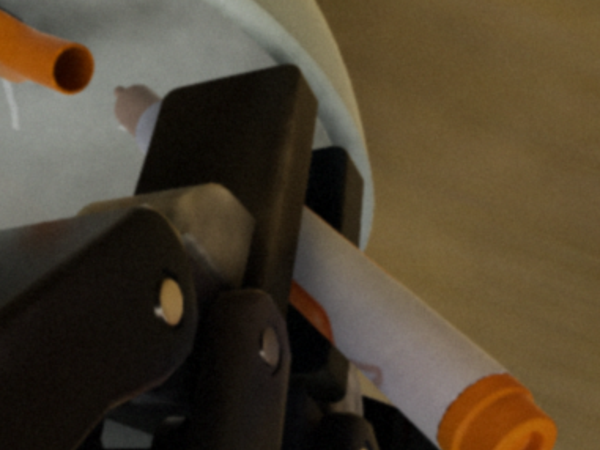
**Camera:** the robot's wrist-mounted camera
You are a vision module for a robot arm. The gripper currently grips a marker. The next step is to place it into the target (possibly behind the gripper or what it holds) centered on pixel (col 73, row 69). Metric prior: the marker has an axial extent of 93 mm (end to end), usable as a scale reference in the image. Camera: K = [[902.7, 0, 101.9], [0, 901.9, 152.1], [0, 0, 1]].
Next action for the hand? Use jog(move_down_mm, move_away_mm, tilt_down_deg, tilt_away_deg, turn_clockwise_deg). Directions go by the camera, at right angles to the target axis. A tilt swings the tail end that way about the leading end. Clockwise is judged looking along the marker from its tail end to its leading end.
jog(-0.9, 2.8, -13, 5, 0)
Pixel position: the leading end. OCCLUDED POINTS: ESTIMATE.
[117, 89]
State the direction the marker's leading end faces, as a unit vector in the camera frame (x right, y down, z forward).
[-0.39, -0.43, 0.81]
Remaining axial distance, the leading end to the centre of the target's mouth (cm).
2.01 cm
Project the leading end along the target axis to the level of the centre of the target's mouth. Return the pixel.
[60, 69]
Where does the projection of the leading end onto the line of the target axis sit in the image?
[131, 89]
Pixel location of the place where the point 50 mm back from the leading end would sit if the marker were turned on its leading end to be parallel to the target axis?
[327, 163]
